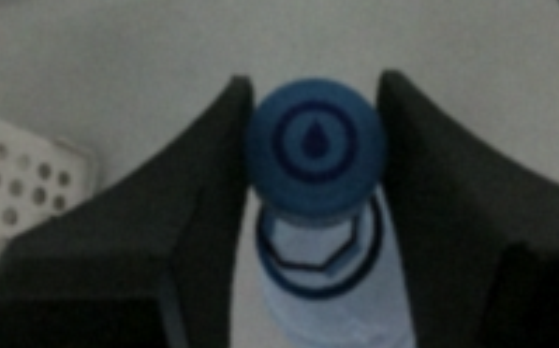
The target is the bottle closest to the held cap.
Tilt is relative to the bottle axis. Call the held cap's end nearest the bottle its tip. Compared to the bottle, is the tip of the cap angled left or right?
Left.
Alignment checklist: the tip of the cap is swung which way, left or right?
left
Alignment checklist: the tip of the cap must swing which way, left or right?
right
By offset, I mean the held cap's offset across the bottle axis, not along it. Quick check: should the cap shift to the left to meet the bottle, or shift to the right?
It should shift to the left.
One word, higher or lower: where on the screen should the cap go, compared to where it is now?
lower
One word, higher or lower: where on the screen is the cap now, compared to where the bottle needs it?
higher
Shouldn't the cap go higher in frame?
No
